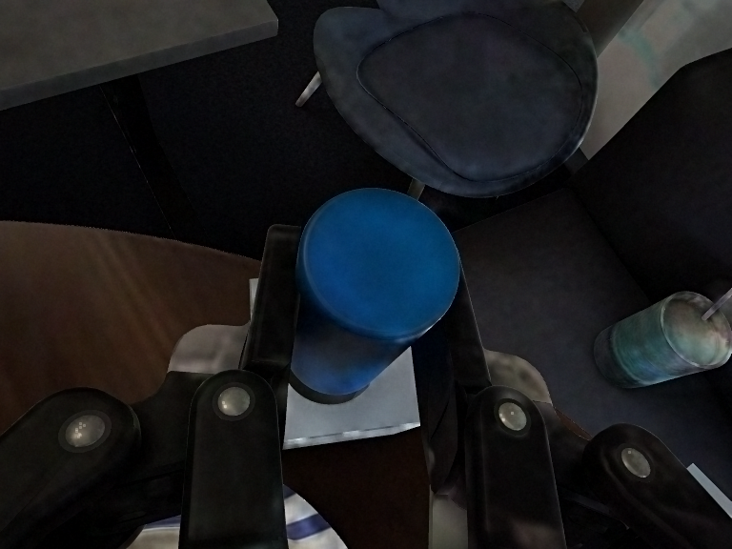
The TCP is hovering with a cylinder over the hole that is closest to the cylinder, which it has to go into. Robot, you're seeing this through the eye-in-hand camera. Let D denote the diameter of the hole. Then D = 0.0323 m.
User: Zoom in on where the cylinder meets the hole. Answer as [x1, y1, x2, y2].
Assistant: [200, 220, 490, 510]
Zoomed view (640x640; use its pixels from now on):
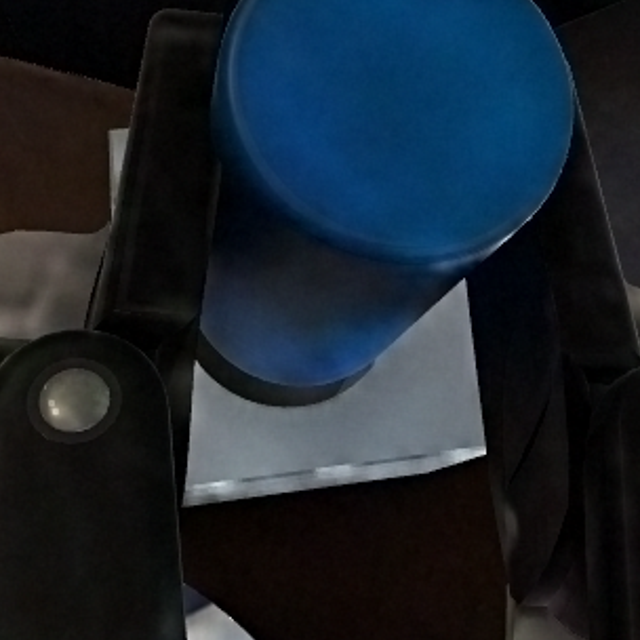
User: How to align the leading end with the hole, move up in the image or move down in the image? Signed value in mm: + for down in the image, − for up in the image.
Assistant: -2.1
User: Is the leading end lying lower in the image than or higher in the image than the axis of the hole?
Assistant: Lower
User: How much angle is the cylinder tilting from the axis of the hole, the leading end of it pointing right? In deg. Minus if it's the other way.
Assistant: 0
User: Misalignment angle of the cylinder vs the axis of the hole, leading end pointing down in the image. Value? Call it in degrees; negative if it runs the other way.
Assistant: 1
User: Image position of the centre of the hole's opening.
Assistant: [287, 293]
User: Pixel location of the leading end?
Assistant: [298, 271]
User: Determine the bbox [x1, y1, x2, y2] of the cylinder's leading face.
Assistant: [183, 165, 409, 387]
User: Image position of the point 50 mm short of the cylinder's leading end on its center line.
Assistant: [377, 127]
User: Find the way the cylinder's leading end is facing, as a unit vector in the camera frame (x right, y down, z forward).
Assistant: [-0.19, 0.37, 0.91]
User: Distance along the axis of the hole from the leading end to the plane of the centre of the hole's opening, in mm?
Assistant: Can't tell exactly from nearly end-on: roughly 18 to 36 mm. A look from the side would settle it.
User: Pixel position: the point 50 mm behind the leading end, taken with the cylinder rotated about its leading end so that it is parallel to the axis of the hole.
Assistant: [379, 134]
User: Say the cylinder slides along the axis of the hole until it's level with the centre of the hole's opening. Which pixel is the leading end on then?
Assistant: [277, 307]
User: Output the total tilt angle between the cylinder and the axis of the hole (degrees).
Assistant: 1°
